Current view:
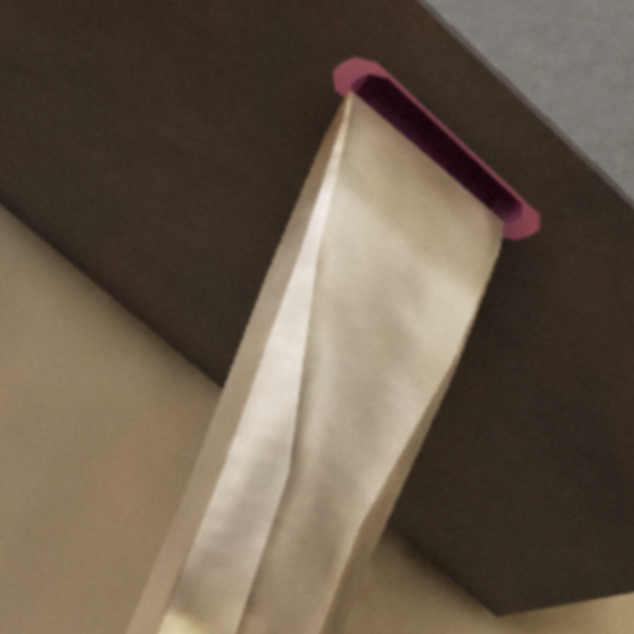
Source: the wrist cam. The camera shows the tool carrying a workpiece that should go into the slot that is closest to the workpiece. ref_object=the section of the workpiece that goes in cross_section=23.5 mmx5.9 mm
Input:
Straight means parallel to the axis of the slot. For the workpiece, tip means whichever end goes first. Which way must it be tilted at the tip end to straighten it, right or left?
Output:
right
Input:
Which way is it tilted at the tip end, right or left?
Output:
left
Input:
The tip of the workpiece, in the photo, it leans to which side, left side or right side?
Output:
left
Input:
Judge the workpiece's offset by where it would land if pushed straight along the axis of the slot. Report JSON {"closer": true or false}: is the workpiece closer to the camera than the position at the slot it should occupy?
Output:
{"closer": true}
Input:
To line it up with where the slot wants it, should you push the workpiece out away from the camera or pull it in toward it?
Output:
Push out
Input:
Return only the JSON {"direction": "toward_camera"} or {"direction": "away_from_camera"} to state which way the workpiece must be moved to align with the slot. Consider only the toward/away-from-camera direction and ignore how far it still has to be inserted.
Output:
{"direction": "away_from_camera"}
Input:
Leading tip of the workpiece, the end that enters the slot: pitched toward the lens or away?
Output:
Away
